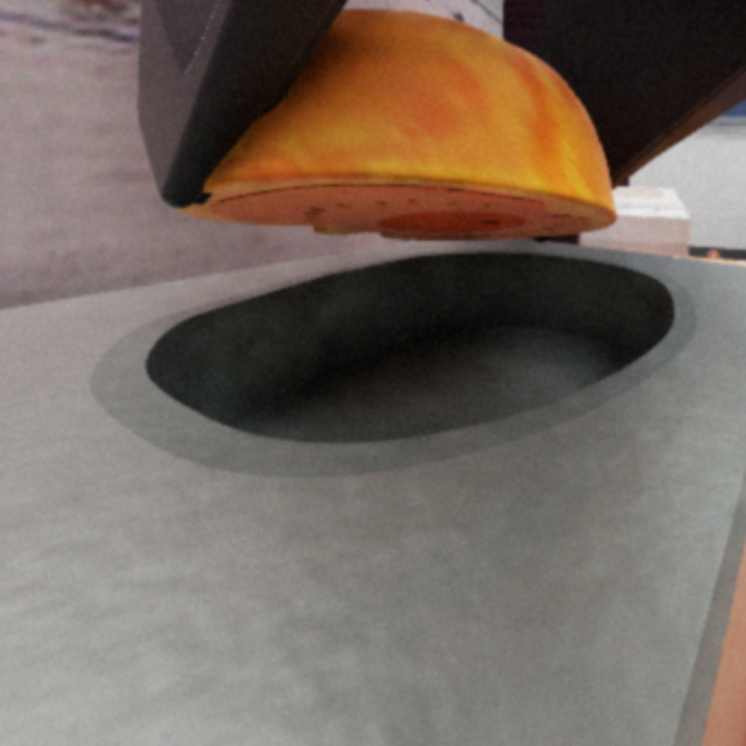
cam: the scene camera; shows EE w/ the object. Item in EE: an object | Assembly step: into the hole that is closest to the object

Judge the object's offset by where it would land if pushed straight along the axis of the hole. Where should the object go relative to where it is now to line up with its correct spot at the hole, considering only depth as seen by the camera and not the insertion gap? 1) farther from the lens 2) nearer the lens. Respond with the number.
2

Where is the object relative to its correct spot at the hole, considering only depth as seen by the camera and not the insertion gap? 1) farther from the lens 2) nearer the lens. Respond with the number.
1

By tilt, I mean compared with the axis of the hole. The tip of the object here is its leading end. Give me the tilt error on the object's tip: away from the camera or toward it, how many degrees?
Toward the camera, 14°

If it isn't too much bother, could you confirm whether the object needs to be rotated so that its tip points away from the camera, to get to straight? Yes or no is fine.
Yes

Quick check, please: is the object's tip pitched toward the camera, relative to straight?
Yes

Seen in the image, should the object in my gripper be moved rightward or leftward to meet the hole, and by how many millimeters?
Rightward, 4.0 mm

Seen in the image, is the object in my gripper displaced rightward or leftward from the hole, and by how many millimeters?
Leftward, 4.0 mm
